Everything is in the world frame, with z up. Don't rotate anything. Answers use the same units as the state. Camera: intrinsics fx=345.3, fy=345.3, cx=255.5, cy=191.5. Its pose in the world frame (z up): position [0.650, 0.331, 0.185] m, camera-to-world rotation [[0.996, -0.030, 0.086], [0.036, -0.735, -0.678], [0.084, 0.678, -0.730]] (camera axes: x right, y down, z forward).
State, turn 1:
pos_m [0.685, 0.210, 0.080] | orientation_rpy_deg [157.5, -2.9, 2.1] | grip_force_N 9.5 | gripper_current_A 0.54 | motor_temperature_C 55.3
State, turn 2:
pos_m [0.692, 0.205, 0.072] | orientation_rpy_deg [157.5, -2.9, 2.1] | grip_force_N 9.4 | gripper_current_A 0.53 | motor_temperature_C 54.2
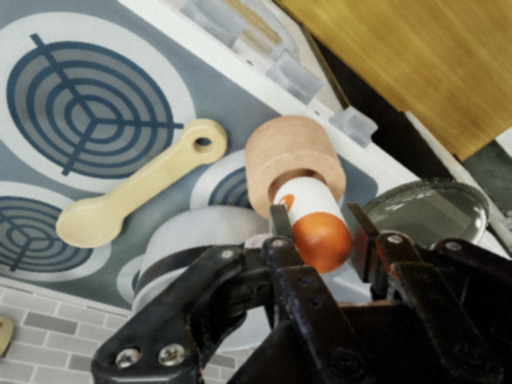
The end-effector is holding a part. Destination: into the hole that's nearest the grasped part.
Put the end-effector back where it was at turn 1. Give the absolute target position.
[0.685, 0.210, 0.080]
